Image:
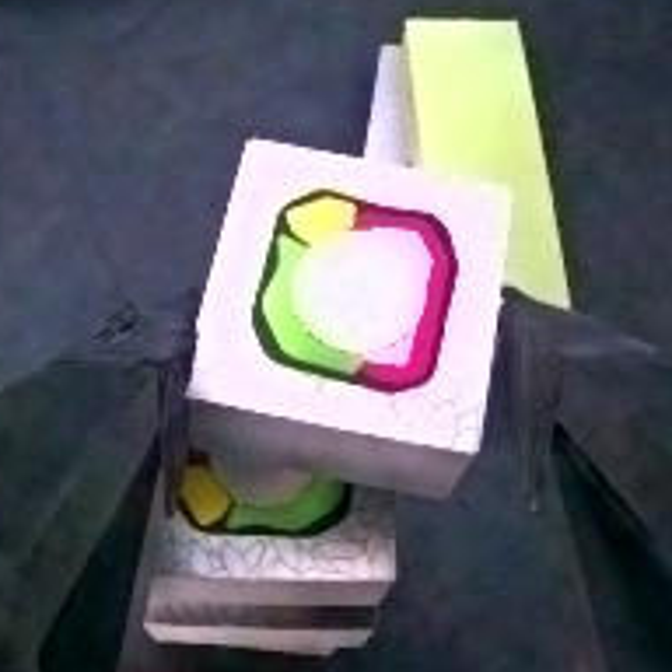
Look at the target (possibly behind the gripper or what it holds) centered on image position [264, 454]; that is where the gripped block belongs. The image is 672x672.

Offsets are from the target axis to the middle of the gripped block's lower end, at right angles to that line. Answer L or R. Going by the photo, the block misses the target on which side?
R
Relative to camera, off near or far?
Far
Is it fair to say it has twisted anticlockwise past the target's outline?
No
